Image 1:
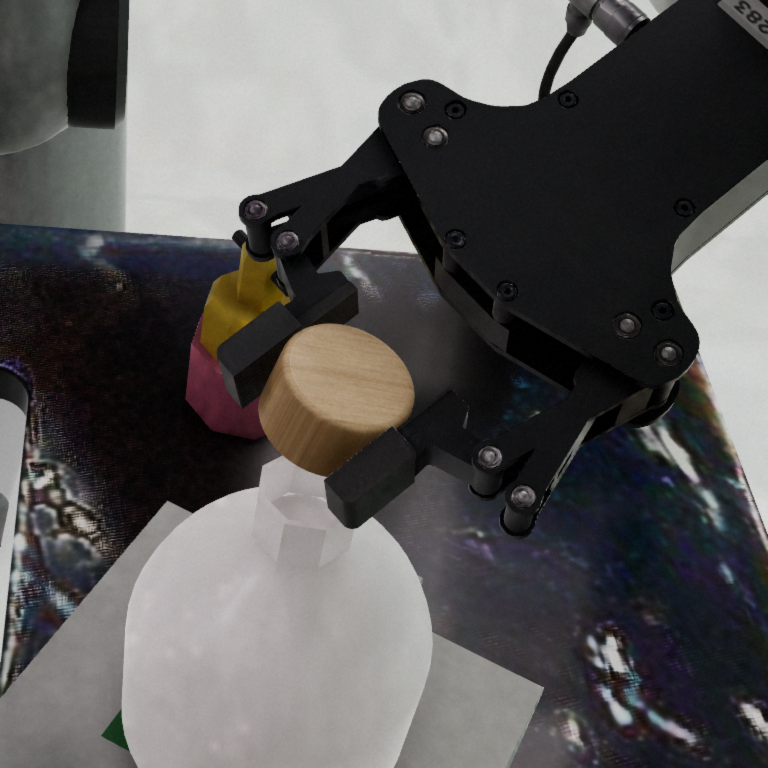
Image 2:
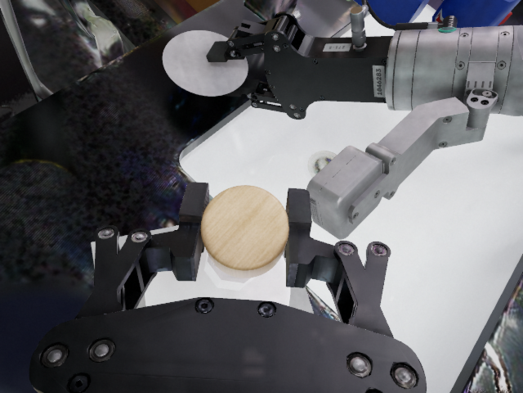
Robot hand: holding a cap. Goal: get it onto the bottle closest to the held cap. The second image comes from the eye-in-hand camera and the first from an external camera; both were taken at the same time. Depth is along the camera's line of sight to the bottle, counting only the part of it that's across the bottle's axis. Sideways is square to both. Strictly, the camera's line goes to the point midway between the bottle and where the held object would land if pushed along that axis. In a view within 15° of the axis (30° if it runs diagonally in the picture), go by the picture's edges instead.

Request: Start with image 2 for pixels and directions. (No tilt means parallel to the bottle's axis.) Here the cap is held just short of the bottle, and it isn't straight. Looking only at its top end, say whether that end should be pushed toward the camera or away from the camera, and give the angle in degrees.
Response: Away from the camera, 9°

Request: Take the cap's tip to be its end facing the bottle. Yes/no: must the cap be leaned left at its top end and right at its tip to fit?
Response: no
